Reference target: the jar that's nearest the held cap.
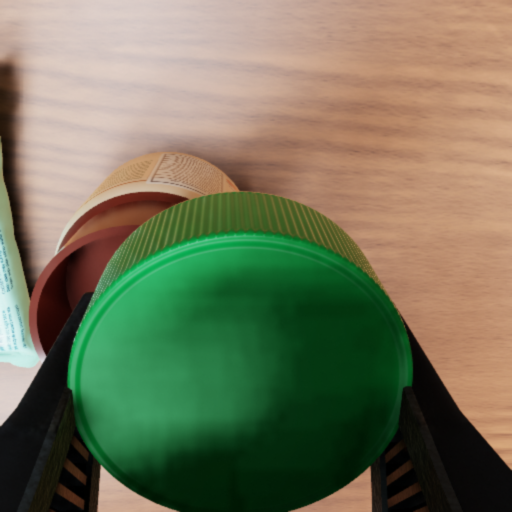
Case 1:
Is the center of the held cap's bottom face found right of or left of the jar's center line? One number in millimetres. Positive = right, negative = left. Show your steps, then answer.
Leading end at (239, 329), jar at (143, 330)
Gap along the axis ≈ 13.1 mm
Pushed straight on, it lands at (238, 303)
Its miss has a component of 90.2 px right
Scale that way ≈ 3.84 px/mm
Offset = 90.2 / 3.84 = 23.5 mm
So: +23.5
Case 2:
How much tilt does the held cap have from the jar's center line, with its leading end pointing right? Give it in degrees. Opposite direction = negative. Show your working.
Leading end at (239, 329)
20 mm back along its center line: (243, 381)
If it were straight, that would be at (242, 381)
The difference has a component of 0.6 px right
At about 4.98 px/mm, that's 0.6 / 4.98 = 0.1 mm
Its back end leans asin(0.1 / 20) = 0° that way
So: 0
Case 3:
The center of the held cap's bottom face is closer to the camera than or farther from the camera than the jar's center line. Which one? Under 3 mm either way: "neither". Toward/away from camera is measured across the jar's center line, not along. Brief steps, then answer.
Leading end at (239, 329), jar at (143, 330)
Gap along the axis ≈ 13.1 mm
Pushed straight on, it lands at (238, 303)
Its miss has a component of 36.6 px closer to the camera
Scale that way ≈ 3.35 px/mm
Offset = 36.6 / 3.35 = 10.9 mm
So: closer
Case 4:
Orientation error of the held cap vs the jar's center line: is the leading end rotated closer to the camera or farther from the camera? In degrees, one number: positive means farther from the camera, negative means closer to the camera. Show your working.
If it were straight, the held cap would be seen about 31° from end-on
It's seen about 31° from end-on
Its back end leans 31 - 31 = 0°
So: 0
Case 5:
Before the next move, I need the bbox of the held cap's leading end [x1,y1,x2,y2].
[93, 191, 380, 441]
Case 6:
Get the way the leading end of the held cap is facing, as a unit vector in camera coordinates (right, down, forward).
[-0.06, -0.38, 0.92]
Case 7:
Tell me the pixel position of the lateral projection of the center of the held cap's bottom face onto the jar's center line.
(135, 358)
